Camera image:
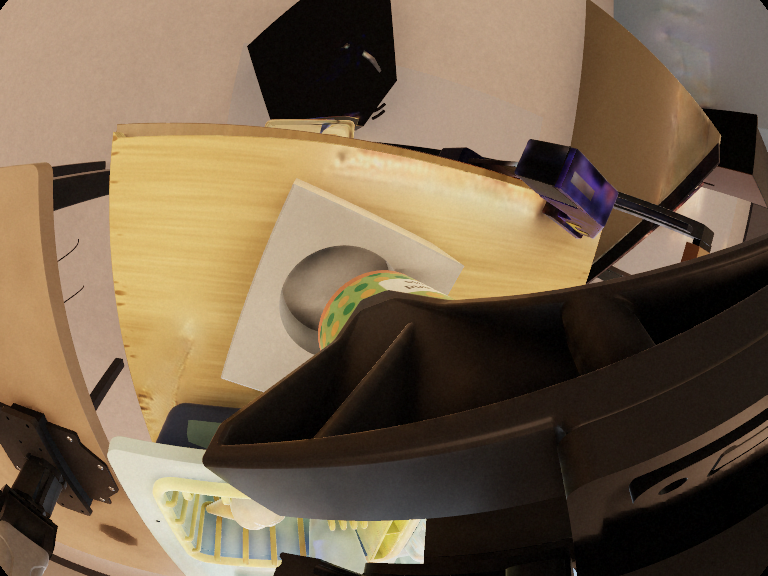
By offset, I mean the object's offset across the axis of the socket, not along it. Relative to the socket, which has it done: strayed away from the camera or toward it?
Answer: away

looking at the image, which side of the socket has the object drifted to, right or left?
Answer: right

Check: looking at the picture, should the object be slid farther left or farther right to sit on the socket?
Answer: Farther left

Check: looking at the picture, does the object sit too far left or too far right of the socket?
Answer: Too far right

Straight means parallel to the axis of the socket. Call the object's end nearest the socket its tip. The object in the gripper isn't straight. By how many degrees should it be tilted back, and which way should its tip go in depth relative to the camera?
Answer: 4°, tip toward the camera

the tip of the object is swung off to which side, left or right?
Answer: left
